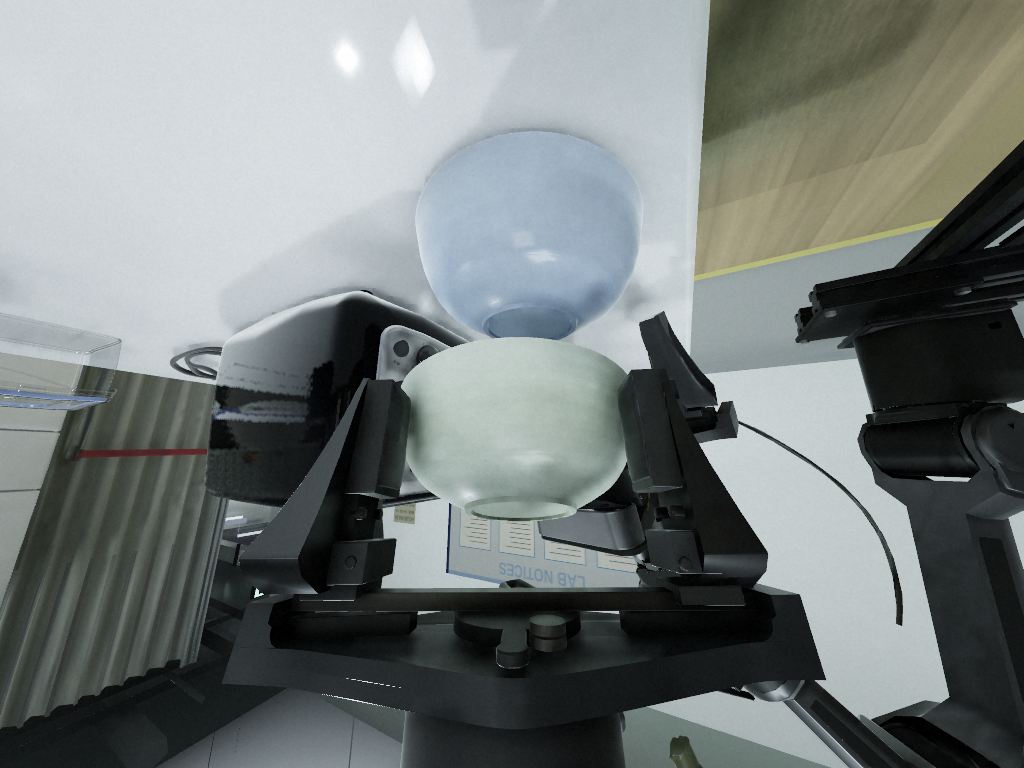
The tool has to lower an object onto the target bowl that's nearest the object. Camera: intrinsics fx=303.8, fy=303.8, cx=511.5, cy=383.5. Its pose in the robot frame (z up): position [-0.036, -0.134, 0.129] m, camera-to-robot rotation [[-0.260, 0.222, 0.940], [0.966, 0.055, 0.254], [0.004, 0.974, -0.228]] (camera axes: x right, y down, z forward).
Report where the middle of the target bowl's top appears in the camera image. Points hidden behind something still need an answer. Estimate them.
[529, 328]

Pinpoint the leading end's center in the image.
[517, 409]

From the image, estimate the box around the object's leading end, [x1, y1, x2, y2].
[400, 334, 632, 449]

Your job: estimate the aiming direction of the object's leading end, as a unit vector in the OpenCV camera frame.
[-0.01, -0.84, 0.54]

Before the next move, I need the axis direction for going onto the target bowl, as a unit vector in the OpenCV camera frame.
[0.00, -0.97, 0.23]

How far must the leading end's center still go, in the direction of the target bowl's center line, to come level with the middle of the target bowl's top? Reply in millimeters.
44.9 mm

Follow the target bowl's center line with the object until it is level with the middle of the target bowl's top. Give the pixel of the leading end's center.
[516, 338]

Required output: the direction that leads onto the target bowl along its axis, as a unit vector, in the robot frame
[0.00, 0.00, -1.00]

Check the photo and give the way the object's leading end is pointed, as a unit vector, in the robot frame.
[0.32, 0.08, -0.94]

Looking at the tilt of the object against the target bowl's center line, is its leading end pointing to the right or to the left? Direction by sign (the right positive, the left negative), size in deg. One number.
-1

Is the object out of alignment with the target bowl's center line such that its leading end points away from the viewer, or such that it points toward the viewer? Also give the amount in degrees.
19° away

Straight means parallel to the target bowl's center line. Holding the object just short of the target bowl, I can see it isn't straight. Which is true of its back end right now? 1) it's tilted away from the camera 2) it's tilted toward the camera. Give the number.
2

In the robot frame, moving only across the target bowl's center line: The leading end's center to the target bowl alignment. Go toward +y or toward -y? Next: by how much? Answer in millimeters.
3.2 mm +y

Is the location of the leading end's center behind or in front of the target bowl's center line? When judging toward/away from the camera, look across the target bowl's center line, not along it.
behind

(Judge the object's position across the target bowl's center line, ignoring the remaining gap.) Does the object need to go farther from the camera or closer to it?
Closer to the camera, by 14.2 mm.

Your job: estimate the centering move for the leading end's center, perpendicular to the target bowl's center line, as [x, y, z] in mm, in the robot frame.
[-15.8, 3.2, 0.0]
